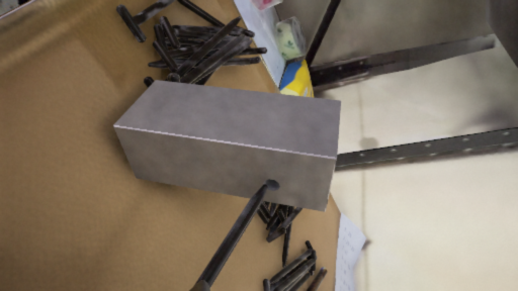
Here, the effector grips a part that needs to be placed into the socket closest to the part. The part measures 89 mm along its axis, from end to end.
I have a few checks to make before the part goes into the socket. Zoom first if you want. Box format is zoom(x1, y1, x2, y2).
zoom(210, 160, 320, 270)
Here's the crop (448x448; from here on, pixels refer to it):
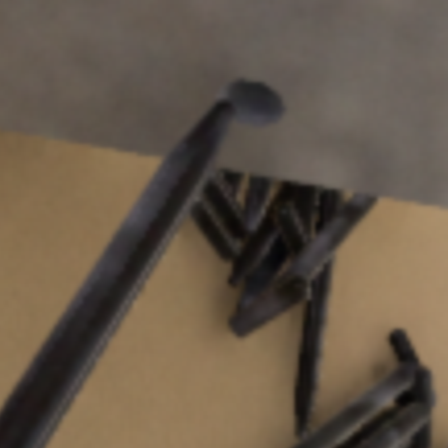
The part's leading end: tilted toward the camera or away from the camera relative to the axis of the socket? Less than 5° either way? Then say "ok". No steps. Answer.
toward
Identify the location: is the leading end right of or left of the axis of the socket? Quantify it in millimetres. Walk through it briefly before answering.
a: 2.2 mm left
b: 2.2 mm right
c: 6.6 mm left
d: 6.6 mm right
Leading end at (228, 102), socket at (251, 103)
Gap along the axis ≈ 1.3 mm
Pushed straight in, it lands at (231, 93)
Its miss has a component of 21.8 px left
Scale that way ≈ 10.07 px/mm
Offset = 21.8 / 10.07 = 2.2 mm
Final answer: a
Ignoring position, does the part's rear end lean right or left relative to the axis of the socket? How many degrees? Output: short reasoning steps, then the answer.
Leading end at (228, 102)
30 mm back along its center line: (64, 362)
If it were straight, that would be at (149, 376)
The difference has a component of 87.7 px left
At about 11.99 px/mm, that's 87.7 / 11.99 = 7.3 mm
Its rear end leans asin(7.3 / 30) = 14° that way, so its leading end points right
Final answer: left, 14°
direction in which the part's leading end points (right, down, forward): [0.48, -0.67, 0.57]
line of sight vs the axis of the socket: 51°
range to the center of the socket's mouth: 12.7 cm
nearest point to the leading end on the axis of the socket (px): (248, 113)
